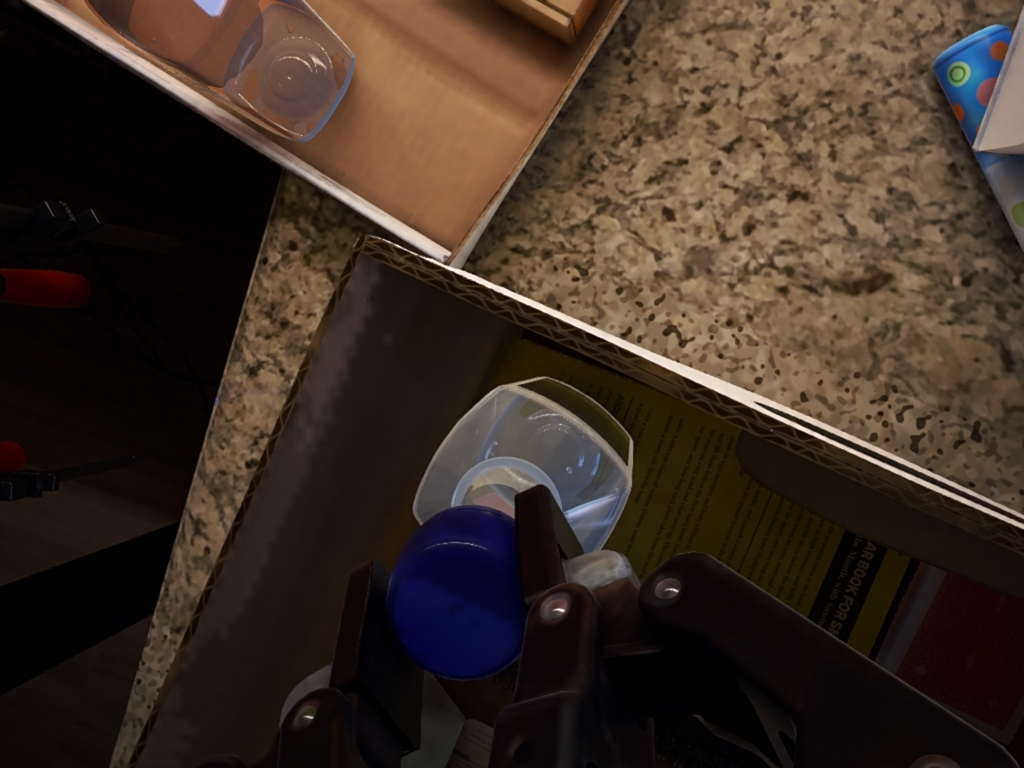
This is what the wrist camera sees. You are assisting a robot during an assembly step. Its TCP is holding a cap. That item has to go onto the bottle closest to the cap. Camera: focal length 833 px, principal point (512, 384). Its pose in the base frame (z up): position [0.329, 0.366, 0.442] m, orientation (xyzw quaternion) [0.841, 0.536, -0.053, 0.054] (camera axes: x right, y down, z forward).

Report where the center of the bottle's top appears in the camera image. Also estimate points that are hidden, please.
(495, 525)

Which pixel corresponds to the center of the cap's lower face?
(473, 570)

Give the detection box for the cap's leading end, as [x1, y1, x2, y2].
[405, 503, 543, 635]

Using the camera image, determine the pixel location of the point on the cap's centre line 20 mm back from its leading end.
(460, 609)

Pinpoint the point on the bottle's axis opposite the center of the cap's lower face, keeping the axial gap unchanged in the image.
(459, 569)

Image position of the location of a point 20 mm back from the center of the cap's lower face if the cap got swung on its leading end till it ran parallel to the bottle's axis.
(454, 596)

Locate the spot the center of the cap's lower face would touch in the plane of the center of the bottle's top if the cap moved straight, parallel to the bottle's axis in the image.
(506, 526)

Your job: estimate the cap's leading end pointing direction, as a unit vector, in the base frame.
[-0.14, 0.00, -0.99]

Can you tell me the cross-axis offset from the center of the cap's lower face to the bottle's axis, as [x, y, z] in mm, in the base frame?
[-1.4, -2.8, 0.0]

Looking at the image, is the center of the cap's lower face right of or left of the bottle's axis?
Right

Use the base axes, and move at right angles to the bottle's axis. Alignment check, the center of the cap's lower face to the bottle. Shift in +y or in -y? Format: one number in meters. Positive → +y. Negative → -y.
-0.0028

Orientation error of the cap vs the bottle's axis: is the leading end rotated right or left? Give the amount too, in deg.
Left, 3.6°

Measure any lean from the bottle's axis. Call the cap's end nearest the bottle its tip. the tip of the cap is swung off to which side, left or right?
left

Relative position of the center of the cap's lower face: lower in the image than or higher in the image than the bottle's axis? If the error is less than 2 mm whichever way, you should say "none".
none

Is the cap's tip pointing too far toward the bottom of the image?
No

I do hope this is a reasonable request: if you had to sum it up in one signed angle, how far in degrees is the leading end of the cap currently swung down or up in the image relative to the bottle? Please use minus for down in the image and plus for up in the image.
+7.3°

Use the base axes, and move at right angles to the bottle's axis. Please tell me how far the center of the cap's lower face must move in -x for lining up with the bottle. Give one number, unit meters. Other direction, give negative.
0.0014
